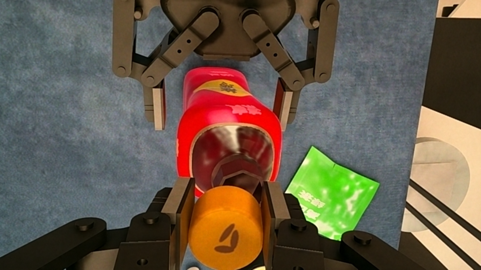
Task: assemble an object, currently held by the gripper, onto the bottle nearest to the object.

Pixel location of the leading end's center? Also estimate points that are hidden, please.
(227, 216)
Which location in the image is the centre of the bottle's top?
(241, 194)
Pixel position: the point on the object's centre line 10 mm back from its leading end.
(226, 229)
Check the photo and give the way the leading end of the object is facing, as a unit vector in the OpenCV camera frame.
[-0.01, -0.34, 0.94]
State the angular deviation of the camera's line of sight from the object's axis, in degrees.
32
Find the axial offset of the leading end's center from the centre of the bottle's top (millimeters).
12.9
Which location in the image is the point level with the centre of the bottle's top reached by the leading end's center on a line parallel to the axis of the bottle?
(224, 202)
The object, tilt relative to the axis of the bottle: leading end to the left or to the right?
Right
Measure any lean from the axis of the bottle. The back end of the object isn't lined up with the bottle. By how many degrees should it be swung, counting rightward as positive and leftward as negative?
+7°
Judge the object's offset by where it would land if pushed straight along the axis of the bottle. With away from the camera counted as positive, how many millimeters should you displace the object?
-2.0 mm
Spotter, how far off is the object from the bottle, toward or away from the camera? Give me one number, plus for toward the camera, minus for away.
-2.0 mm
